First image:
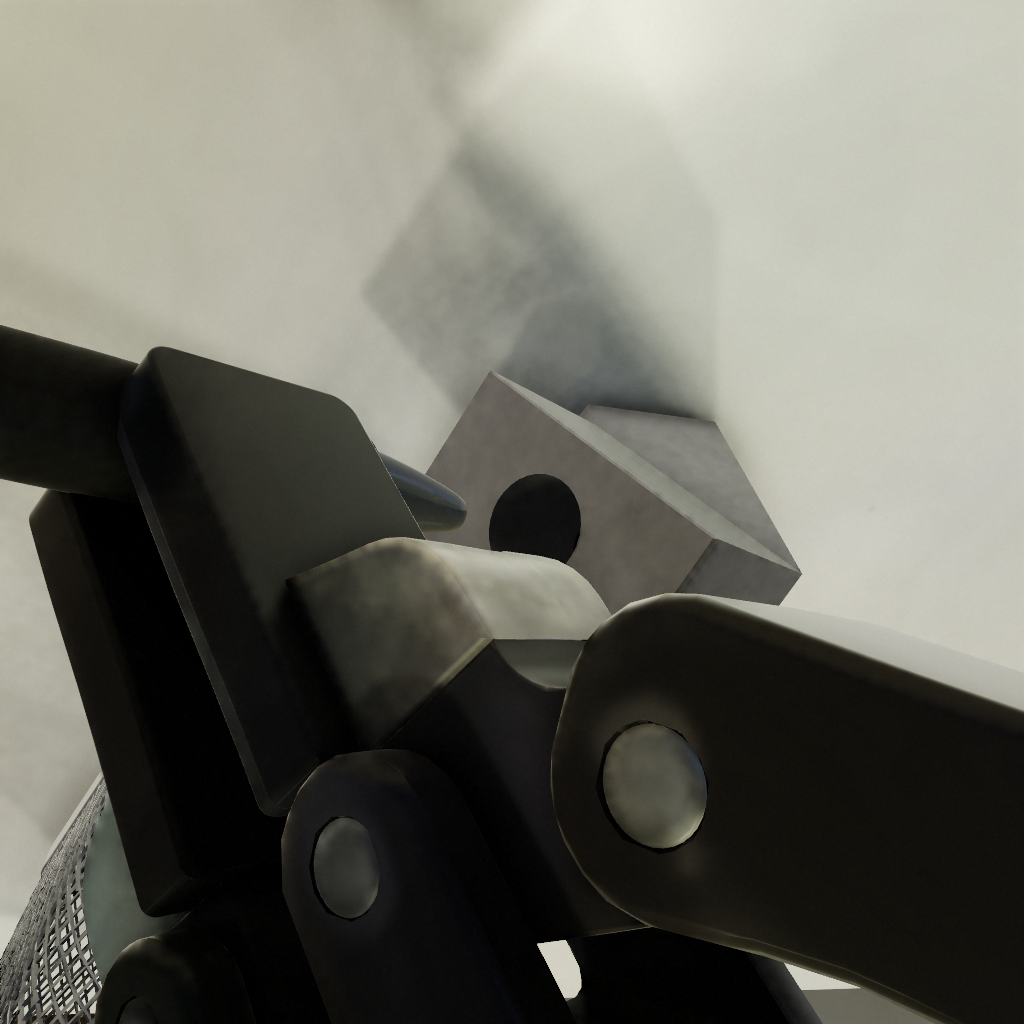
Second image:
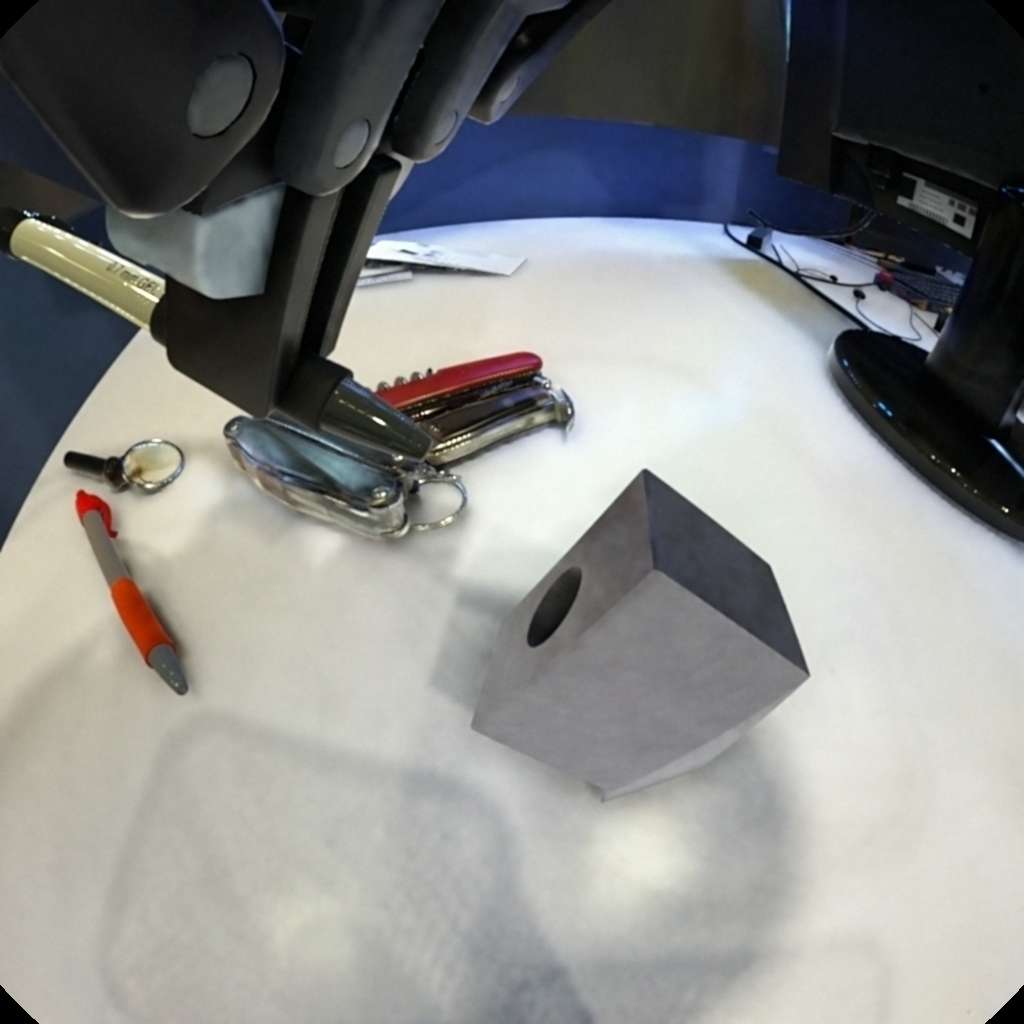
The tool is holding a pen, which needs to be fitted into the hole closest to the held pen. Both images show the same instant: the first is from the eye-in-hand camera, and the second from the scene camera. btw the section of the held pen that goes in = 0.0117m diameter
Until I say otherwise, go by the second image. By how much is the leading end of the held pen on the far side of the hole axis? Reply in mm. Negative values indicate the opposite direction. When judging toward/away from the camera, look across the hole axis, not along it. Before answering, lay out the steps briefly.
The second image: leading end at (428, 451), hole at (553, 606)
The first image: leading end at (455, 513), hole at (533, 527)
Let g be the gap along the axis, d the offset away from the second image's camera, and s the offset downward in the second image
s ≈ -10.5 mm
In the second image it looks 28.9 mm out along the axis: 0.95 g + 0.32 d + 0.02 s = 28.9
In the first image it looks 1.2 mm across the axis (down is positive): -0.96 d + 0.27 s = 1.2
Solving: g = 32.1 mm, d = -4.2 mm
So: -4.2

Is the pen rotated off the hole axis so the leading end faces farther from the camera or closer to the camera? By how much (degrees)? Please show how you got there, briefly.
If it were straight, the pen would be seen about 94° from end-on
It's seen about 93° from end-on
Its rear end leans 94 - 93 = 1° closer to the camera, so its leading end points farther from the camera
So: 1° farther

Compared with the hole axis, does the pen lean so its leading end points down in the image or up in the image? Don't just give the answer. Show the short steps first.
Leading end at (428, 451)
50 mm back along its center line: (189, 324)
If it were straight, that would be at (202, 306)
The difference has a component of 22.0 px down in the image
At about 5.67 px/mm, that's 22.0 / 5.67 = 3.9 mm
Its rear end leans asin(3.9 / 50) = 4° that way, so its leading end points up in the image
So: Up

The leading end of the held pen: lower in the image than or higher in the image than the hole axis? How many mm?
10.5 mm higher

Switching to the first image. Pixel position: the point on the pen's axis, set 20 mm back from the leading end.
(322, 479)

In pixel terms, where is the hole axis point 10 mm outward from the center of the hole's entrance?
(494, 515)

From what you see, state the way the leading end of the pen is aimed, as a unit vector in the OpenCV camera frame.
[0.62, 0.18, 0.76]

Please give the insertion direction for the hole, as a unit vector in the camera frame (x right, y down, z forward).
[0.56, 0.18, 0.81]

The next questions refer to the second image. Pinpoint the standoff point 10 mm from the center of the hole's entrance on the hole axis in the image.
(505, 577)

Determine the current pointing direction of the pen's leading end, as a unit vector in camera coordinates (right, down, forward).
[0.87, 0.47, 0.15]

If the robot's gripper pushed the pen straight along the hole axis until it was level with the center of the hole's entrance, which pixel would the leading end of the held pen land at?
(593, 558)

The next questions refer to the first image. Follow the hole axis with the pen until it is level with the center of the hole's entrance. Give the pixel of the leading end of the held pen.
(592, 555)

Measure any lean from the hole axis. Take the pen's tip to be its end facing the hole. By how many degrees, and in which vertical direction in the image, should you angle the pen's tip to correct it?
2° down
